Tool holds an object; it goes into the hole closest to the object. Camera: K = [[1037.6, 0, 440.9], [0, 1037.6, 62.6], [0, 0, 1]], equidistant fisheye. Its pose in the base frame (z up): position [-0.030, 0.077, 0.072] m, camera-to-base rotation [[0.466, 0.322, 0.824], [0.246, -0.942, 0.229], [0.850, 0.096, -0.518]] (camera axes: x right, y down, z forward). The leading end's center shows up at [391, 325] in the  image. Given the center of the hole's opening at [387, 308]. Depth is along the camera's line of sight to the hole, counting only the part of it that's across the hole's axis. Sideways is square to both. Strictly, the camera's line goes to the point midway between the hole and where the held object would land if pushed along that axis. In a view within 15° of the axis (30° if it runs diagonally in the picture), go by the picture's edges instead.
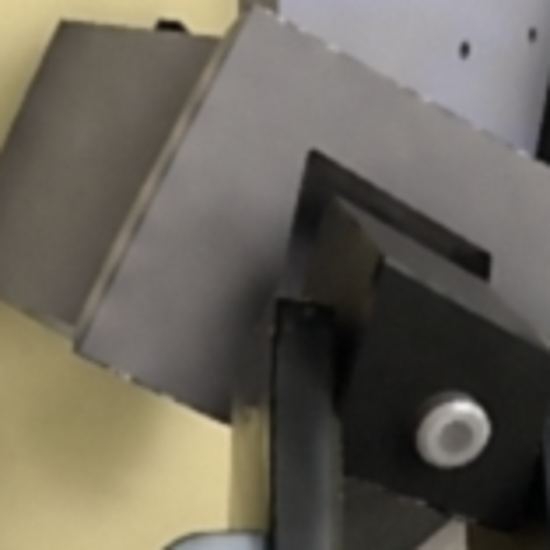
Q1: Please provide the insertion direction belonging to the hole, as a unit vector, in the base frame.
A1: [0.66, 0.00, -0.75]
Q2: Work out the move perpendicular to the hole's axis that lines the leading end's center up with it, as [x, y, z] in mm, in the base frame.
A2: [0.7, 1.9, 0.6]
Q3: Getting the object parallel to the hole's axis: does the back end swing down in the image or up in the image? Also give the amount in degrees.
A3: Up, 15.4 deg
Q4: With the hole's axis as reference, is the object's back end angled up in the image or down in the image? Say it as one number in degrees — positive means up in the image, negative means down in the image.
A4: -15.4
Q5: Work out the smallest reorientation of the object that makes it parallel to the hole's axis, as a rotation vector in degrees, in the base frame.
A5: [-12, -4, -10]
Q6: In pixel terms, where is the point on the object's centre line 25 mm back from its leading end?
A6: [455, 410]
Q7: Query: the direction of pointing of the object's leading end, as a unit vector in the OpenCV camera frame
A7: [-0.32, -0.14, 0.94]
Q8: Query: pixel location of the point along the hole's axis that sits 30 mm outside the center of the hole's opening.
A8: [468, 331]
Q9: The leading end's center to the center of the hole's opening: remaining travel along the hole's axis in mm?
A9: 6.4 mm
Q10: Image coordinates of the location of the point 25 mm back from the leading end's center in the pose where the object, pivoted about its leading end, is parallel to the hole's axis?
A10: [460, 348]
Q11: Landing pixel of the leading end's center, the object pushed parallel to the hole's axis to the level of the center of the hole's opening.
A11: [377, 320]
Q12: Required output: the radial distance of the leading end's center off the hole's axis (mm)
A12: 2.1 mm
